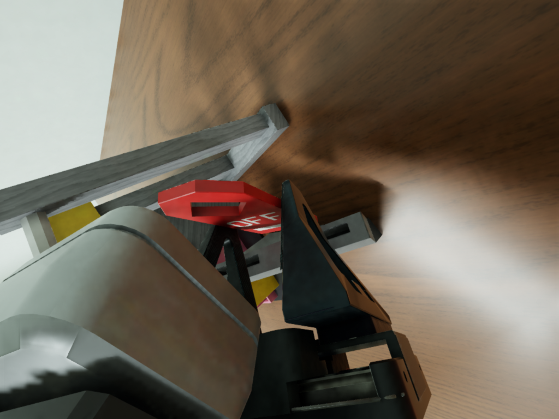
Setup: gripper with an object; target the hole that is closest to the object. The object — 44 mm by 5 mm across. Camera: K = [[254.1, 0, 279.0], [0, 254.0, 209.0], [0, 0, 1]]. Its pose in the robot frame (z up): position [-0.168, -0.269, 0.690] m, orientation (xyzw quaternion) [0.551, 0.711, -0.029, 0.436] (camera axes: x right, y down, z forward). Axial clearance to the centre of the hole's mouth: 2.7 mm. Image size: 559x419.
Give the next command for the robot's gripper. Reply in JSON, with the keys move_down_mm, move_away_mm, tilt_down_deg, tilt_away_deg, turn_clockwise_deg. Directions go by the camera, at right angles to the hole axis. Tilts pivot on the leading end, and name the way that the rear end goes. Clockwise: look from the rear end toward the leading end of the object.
{"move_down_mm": 1.1, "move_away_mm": -21.3, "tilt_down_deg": -3, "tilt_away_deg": 1, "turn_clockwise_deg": -10}
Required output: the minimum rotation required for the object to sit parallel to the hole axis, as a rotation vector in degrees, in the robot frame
[1, -3, 1]
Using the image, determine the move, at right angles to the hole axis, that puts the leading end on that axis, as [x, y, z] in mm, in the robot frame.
[-0.7, 21.3, -0.7]
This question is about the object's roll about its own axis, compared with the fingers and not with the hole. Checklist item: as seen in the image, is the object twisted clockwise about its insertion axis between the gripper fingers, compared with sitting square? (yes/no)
Yes
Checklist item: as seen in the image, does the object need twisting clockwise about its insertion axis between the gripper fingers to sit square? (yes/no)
No
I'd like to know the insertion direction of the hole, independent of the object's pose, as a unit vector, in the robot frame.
[0.69, 0.00, -0.73]
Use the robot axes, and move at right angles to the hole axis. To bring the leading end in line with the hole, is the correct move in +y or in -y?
+y
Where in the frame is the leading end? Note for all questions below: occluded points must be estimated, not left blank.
(288, 225)
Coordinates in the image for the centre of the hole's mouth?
(315, 238)
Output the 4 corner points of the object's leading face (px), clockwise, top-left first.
(261, 227), (317, 216), (318, 223), (261, 234)
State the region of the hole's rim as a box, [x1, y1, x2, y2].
[284, 221, 350, 253]
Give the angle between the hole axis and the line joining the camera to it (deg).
21
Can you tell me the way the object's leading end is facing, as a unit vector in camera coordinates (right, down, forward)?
[0.47, 0.19, 0.86]
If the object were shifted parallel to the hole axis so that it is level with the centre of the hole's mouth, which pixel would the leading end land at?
(289, 226)
